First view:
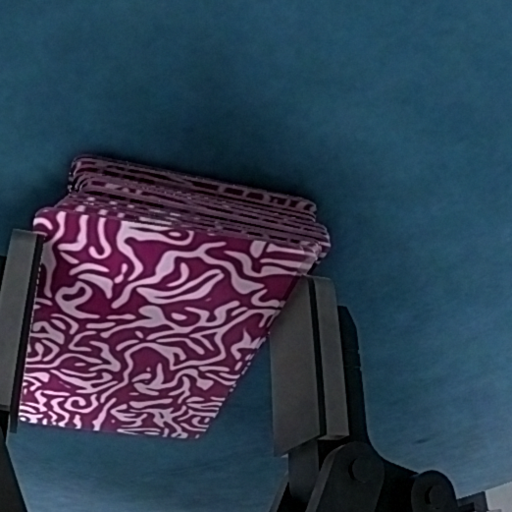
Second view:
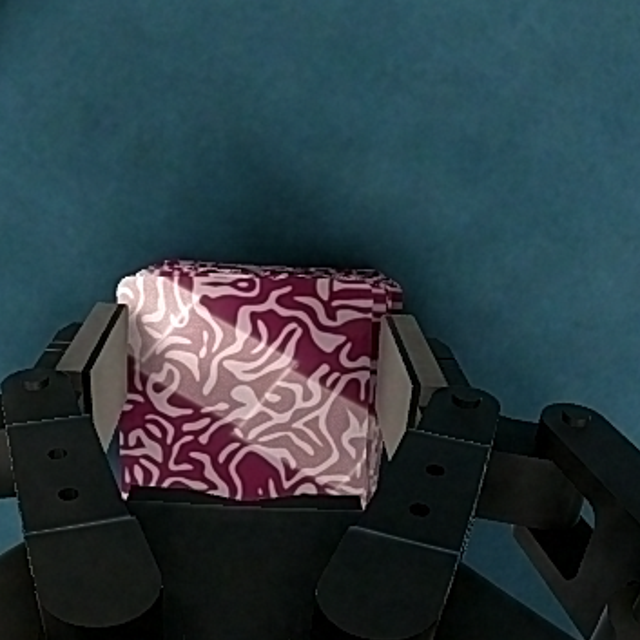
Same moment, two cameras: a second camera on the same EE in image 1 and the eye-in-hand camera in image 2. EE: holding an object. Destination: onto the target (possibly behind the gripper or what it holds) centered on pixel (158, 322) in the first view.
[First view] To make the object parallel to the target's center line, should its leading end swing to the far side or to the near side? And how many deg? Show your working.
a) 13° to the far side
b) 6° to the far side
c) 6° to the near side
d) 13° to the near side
Leading end at (147, 340)
10 mm back along its center line: (148, 373)
If it were straight, that would be at (146, 375)
The difference has a component of 2.0 px to the near side
At about 1.82 px/mm, that's 2.0 / 1.82 = 1.1 mm
Its tail end leans asin(1.1 / 10) = 6° that way, so its leading end points to the far side
So: c

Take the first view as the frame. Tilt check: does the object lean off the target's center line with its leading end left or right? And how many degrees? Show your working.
Leading end at (147, 340)
10 mm back along its center line: (148, 373)
If it were straight, that would be at (146, 375)
The difference has a component of 1.6 px right
At about 4.11 px/mm, that's 1.6 / 4.11 = 0.4 mm
Its tail end leans asin(0.4 / 10) = 2° that way, so its leading end points left
So: Left, 2°

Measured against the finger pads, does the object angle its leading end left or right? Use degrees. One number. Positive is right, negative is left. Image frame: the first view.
0

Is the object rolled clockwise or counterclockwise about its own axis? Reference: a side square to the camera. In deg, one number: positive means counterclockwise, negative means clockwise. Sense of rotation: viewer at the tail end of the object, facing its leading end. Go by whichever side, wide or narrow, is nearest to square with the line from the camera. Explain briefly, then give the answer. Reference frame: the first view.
Across its leading end, its midline runs from (33, 322) to (253, 354)
Square to the camera, that would run from (34, 339) to (260, 337)
So it's rolled about 15° clockwise
So: -15

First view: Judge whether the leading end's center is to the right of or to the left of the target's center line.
Left

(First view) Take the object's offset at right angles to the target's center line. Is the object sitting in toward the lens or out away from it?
in

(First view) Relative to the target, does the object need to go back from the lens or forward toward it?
Back from the lens, 1.2 mm.
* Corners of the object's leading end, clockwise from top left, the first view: (59, 188), (326, 239), (202, 429), (19, 406)
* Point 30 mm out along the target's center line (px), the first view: (155, 429)
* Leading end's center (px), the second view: (253, 456)
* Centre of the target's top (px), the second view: (265, 448)
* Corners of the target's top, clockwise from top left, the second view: (155, 263), (406, 283), (358, 595), (146, 579)
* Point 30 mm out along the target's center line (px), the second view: (263, 509)
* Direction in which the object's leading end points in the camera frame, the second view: [0.02, -0.09, 1.00]
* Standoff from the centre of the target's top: 6.3 mm
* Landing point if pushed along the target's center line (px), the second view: (254, 445)
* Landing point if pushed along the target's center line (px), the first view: (148, 319)

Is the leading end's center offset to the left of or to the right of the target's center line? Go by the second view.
Left

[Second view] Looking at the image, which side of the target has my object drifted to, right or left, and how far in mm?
Left, 2.8 mm
